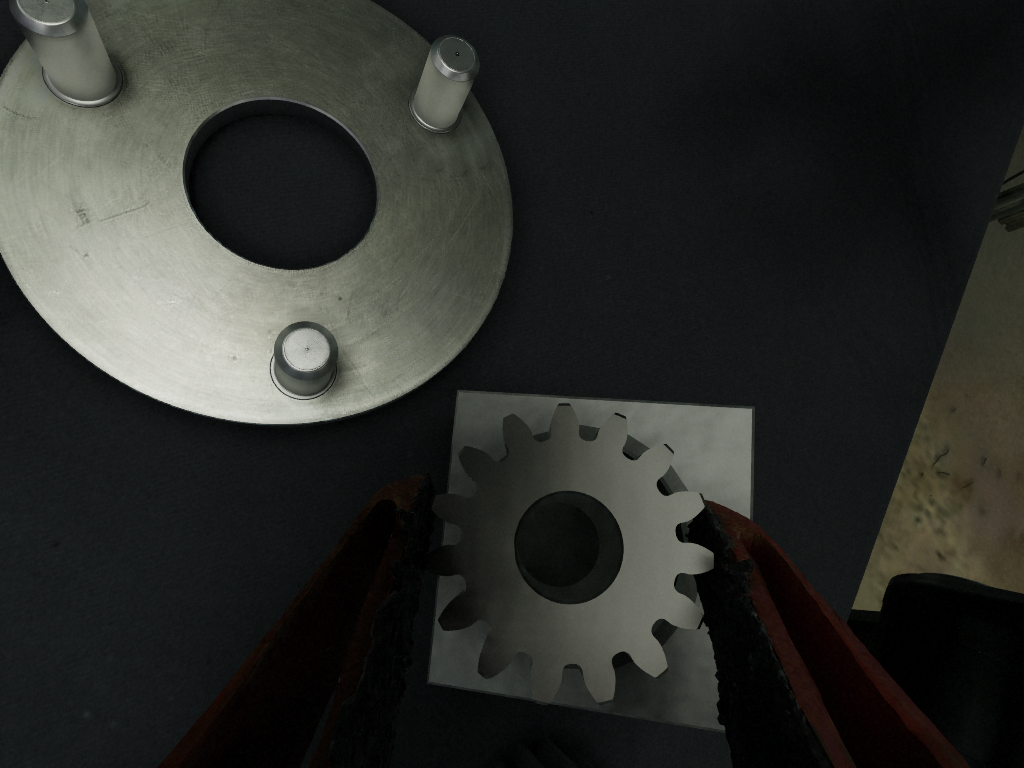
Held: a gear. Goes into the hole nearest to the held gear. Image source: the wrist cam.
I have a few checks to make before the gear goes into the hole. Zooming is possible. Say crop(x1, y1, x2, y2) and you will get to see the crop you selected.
crop(310, 350, 710, 750)
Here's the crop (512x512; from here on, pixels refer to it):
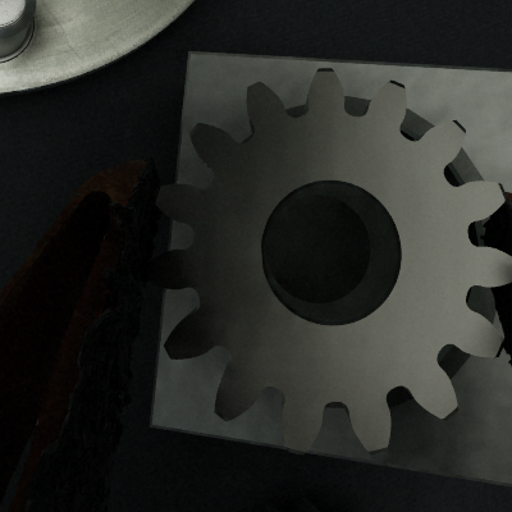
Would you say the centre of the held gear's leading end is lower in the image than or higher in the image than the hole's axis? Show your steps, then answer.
Leading end at (317, 248), hole at (347, 247)
Gap along the axis ≈ 14.8 mm
Pushed straight in, it lands at (328, 240)
Its miss has a component of 6.5 px up in the image
Scale that way ≈ 6.3 px/mm
Offset = 6.5 / 6.3 = 1.0 mm
So: higher
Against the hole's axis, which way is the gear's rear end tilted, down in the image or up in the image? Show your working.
Leading end at (317, 248)
20 mm back along its center line: (327, 250)
If it were straight, that would be at (298, 261)
The difference has a component of 11.4 px up in the image
At about 8.64 px/mm, that's 11.4 / 8.64 = 1.3 mm
Its rear end leans asin(1.3 / 20) = 4° that way, so its leading end points down in the image
So: up
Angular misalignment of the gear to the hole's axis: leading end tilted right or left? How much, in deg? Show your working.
Leading end at (317, 248)
20 mm back along its center line: (327, 250)
If it were straight, that would be at (298, 261)
The difference has a component of 29.3 px right
At about 8.31 px/mm, that's 29.3 / 8.31 = 3.5 mm
Its rear end leans asin(3.5 / 20) = 10° that way, so its leading end points left
So: 10 degrees left
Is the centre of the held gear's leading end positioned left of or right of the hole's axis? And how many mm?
3.1 mm left
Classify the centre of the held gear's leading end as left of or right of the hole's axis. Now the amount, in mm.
3.1 mm left
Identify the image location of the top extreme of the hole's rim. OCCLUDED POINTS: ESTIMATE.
(344, 112)
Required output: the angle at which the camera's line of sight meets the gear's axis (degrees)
3
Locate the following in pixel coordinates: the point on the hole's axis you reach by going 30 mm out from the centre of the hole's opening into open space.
(328, 266)
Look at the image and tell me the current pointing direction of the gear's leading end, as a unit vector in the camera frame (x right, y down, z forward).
[0.02, 0.25, 0.97]
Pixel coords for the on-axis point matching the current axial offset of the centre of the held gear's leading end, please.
(339, 255)
